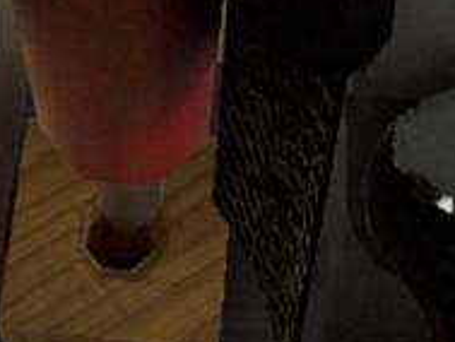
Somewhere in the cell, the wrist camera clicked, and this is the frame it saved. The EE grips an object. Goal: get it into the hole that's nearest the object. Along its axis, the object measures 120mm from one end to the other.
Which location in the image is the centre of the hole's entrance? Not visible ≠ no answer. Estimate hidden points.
(119, 229)
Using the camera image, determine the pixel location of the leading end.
(131, 196)
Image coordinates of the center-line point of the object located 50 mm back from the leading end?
(125, 74)
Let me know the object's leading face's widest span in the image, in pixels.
65 px
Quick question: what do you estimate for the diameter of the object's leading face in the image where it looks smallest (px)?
64 px
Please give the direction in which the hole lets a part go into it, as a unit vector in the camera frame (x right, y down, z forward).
[-0.01, 0.49, 0.87]
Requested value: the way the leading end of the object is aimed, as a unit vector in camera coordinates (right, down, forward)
[-0.01, 0.44, 0.90]
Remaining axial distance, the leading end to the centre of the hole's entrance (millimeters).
15 mm
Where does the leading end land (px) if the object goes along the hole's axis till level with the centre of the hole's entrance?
(132, 228)
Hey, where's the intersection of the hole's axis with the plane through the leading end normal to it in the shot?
(117, 197)
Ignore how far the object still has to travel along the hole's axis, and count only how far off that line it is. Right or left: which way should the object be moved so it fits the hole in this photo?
left
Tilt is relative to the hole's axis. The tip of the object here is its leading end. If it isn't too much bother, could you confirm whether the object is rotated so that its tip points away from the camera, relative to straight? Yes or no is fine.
Yes
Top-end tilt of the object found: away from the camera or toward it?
The top end is tilted 2.9° toward the camera.
